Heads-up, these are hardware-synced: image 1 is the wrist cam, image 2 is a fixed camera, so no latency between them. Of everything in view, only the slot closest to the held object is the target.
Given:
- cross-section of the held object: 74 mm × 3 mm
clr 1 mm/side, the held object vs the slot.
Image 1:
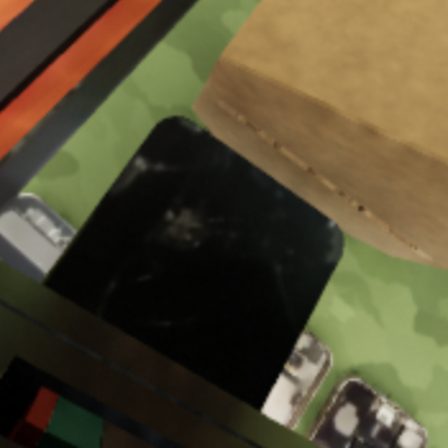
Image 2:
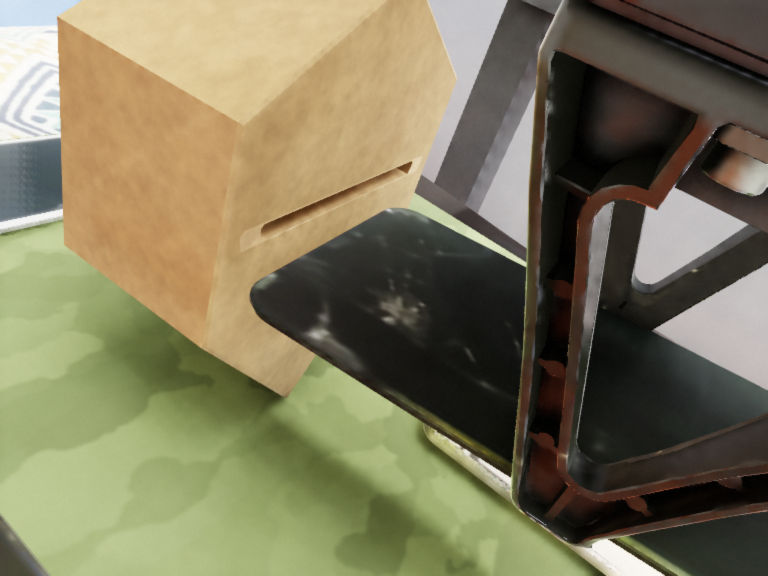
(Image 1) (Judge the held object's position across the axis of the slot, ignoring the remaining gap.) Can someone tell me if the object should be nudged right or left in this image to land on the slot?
It should be nudged right.
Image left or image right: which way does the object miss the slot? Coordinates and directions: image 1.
Image left
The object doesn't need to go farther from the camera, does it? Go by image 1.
Yes, it does.
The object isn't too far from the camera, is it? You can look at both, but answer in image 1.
No, it isn't.
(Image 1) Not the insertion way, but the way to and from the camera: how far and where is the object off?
1.5 mm too close to the camera
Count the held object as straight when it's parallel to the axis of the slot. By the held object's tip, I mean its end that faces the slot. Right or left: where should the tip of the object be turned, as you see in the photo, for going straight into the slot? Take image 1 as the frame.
right
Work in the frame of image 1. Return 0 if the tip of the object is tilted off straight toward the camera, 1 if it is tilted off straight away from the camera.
1
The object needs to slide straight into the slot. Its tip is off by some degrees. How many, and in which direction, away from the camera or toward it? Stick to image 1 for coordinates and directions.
2.2 degrees, away from the camera.
